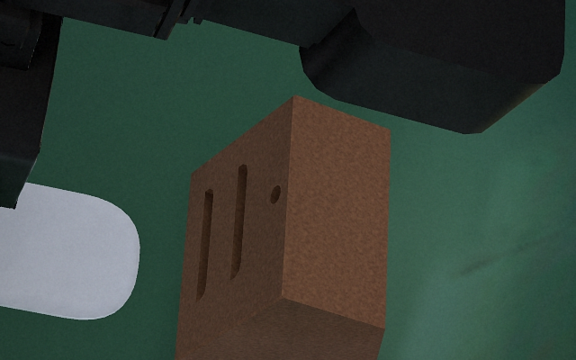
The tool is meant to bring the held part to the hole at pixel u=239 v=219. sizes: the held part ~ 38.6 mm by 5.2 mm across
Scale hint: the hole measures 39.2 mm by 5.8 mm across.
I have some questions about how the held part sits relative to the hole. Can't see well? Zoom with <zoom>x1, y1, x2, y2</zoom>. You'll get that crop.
<zoom>0, 30, 330, 360</zoom>
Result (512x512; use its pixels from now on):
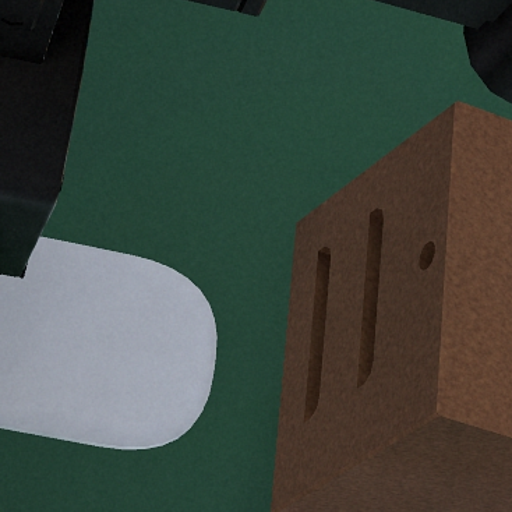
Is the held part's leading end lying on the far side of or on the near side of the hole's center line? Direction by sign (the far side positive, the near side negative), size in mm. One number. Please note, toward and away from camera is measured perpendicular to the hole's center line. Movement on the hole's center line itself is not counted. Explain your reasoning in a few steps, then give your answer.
Leading end at (214, 366), hole at (370, 294)
Gap along the axis ≈ 30.9 mm
Pushed straight in, it lands at (353, 408)
Its miss has a component of 17.7 px to the near side
Scale that way ≈ 2.21 px/mm
Offset = 17.7 / 2.21 = 8.0 mm
Final answer: -8.0
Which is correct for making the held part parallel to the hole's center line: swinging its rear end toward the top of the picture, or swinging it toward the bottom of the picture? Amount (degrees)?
Up, 6°
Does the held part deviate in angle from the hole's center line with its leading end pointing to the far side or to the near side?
Near side
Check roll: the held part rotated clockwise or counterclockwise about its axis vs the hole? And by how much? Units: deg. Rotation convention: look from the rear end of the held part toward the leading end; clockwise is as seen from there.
Clockwise, 3°
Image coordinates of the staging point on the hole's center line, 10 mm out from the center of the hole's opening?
(327, 280)
